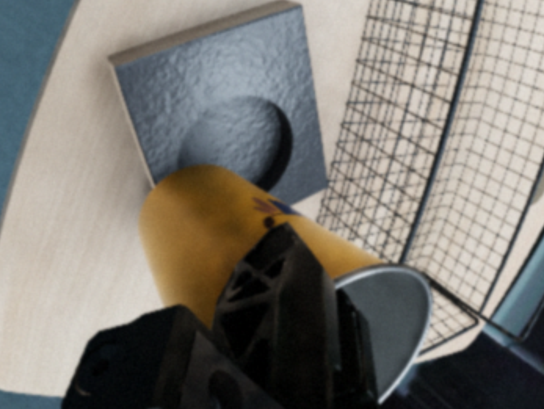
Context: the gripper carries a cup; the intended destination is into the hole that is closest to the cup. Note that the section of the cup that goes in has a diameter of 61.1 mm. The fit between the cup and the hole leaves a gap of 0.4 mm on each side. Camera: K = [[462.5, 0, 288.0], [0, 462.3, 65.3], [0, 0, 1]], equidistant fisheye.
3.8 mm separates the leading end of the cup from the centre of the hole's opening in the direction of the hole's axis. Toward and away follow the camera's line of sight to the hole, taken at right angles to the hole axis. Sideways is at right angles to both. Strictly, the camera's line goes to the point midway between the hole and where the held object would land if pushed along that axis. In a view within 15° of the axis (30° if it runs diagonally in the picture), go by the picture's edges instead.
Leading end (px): [195, 218]
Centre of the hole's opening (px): [238, 155]
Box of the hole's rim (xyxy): [177, 95, 292, 210]
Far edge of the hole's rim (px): [265, 194]
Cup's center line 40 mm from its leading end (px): [231, 262]
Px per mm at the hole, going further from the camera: 1.7
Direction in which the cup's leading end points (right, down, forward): [-0.53, -0.20, 0.82]
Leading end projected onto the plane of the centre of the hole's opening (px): [192, 213]

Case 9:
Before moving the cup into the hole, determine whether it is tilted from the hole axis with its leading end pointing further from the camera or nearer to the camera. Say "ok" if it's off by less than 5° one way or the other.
ok

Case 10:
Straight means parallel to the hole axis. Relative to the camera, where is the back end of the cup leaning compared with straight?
Toward the camera

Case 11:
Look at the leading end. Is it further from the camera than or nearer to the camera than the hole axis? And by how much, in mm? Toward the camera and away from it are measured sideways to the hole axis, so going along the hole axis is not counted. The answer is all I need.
Further, 11 mm

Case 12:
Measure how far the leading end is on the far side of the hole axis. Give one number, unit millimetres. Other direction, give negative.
11

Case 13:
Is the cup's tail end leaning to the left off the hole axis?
No

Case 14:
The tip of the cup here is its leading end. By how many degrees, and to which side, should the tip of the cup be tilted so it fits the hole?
3° to the right
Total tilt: 4°
